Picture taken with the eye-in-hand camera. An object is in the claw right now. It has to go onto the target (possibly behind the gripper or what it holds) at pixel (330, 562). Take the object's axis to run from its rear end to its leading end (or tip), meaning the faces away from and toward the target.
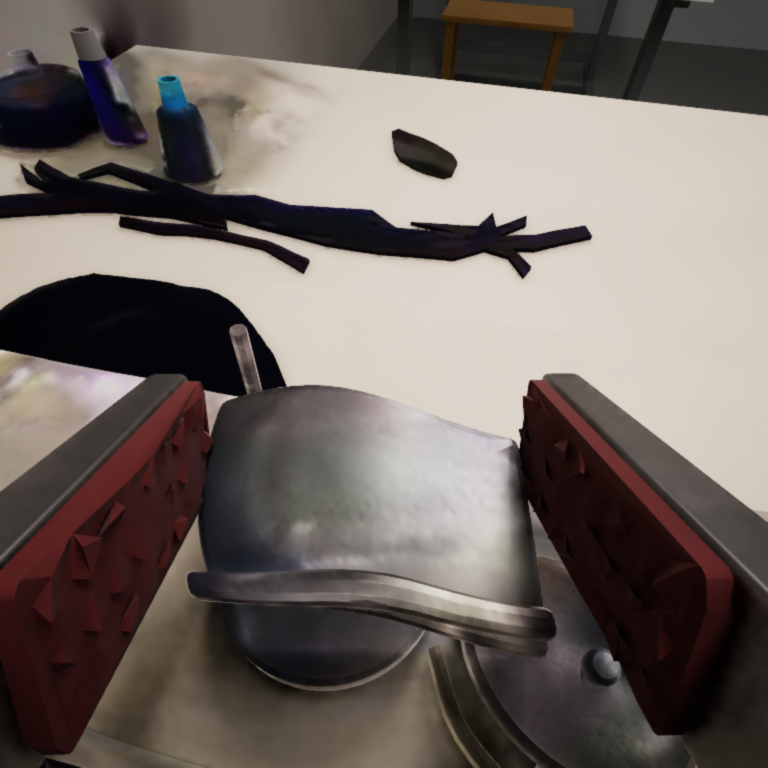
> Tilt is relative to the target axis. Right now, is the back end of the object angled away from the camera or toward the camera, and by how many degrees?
Toward the camera, 16 degrees
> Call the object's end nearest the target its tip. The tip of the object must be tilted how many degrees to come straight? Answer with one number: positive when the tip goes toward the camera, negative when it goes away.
+16°
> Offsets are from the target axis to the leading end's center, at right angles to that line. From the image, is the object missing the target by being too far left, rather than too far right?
No
